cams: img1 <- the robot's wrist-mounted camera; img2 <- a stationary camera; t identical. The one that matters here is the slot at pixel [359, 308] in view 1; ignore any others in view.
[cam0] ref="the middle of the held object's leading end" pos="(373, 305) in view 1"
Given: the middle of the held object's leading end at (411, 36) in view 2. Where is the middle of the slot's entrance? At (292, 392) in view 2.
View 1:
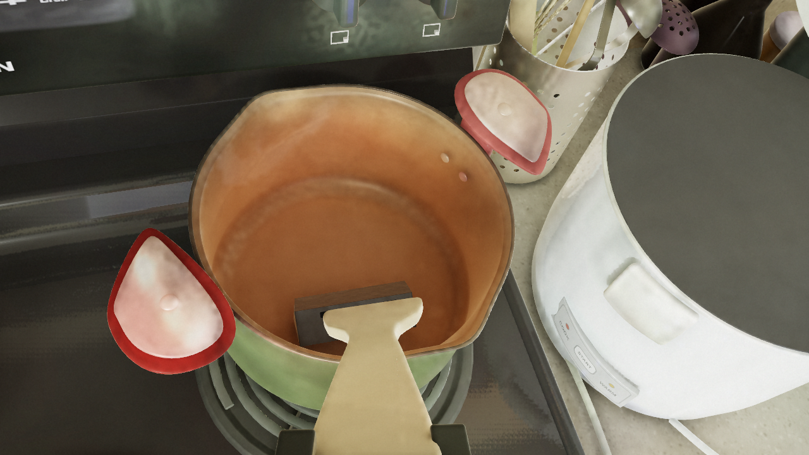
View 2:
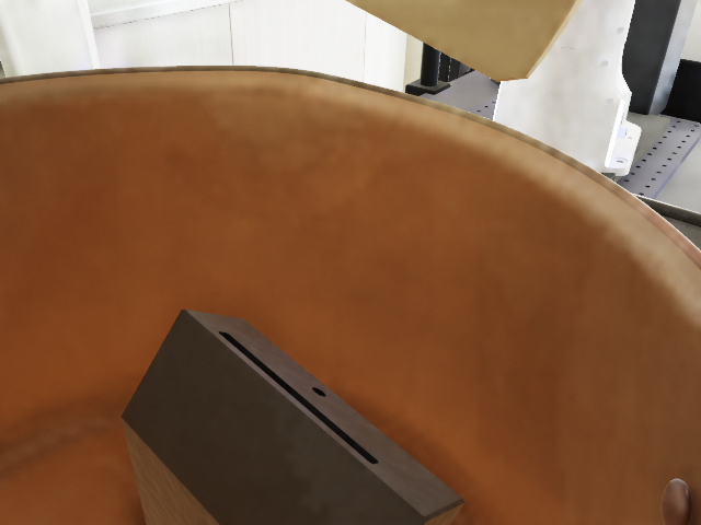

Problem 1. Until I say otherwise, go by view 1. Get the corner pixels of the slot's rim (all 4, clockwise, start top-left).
(319, 312), (397, 299), (397, 305), (320, 318)

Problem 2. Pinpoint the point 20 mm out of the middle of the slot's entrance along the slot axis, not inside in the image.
(361, 316)

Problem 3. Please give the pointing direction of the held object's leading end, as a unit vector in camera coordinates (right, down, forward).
[-0.04, -0.01, 1.00]

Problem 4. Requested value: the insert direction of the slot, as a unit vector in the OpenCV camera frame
[-0.15, -0.16, 0.98]

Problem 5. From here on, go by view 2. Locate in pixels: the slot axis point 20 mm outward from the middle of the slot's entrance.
(332, 325)

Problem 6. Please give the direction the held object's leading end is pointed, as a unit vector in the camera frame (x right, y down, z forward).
[-0.48, 0.83, 0.29]

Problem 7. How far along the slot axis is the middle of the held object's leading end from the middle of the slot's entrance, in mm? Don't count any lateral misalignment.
85.2 mm

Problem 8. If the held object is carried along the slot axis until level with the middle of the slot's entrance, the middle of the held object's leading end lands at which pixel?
(213, 379)

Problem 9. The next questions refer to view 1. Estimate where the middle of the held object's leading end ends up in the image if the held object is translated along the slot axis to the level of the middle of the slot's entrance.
(360, 272)

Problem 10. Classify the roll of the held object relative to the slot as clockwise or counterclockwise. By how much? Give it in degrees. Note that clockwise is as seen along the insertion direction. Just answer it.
Counterclockwise, 0.1 degrees

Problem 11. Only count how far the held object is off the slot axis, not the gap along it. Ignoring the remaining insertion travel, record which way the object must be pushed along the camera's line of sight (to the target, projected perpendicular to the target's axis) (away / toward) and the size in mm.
Away, 24.7 mm

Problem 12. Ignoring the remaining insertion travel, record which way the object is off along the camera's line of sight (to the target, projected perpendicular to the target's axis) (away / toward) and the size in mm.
Toward, 24.7 mm

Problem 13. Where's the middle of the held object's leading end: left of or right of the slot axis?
Right

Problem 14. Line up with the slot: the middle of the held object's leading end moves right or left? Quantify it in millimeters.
Left, 9.7 mm

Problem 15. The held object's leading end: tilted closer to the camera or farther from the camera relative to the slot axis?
Farther

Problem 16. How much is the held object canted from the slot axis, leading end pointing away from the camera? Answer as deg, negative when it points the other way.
10.4

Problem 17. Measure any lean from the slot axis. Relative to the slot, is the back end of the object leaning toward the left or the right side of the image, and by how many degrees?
Toward the left side, 3.2 degrees

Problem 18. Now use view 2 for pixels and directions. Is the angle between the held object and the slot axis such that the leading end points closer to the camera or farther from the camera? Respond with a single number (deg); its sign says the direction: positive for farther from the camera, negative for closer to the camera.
10.9

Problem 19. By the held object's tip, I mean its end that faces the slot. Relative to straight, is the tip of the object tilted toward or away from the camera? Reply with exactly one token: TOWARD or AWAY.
AWAY

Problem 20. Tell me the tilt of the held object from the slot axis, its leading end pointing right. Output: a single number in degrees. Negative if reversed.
0.6

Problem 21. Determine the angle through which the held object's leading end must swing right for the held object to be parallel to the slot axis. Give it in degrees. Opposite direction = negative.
-0.6

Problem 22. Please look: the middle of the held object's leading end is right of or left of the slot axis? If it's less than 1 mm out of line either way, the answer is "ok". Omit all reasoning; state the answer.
Left
